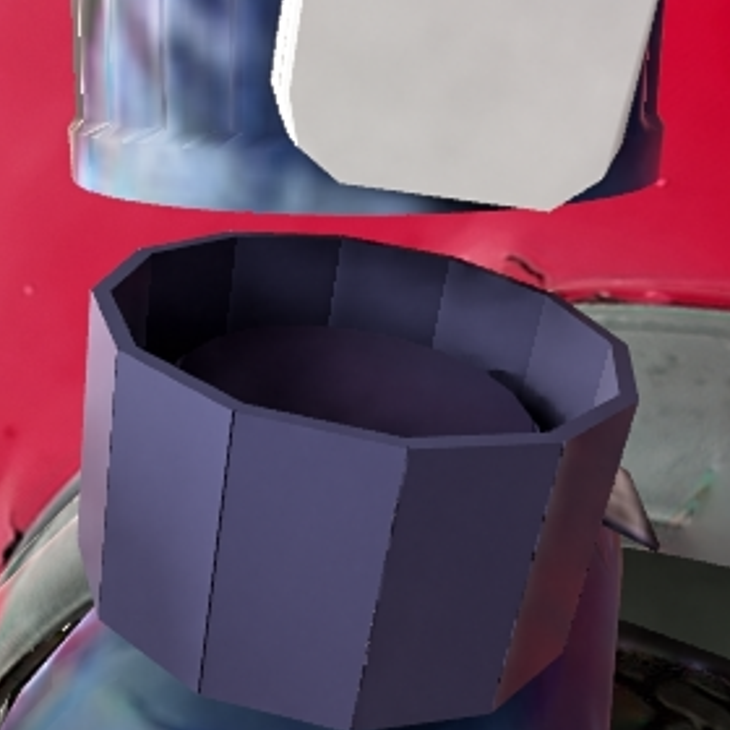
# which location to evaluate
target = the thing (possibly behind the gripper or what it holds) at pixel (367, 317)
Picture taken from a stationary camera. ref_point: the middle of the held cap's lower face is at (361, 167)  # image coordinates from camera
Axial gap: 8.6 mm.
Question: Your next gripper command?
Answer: Tilt the held cap's top 9° right and 6° towards the camera, pivoting on its bottom. Move the held cap 2.5 mm right and 12.6 mm towards the camera. Then slide it straight on.

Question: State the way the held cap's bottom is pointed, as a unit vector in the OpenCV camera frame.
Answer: [0.01, 0.94, 0.33]

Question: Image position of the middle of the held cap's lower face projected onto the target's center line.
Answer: (385, 211)

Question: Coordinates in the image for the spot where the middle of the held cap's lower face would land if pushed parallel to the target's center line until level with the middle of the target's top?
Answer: (346, 263)
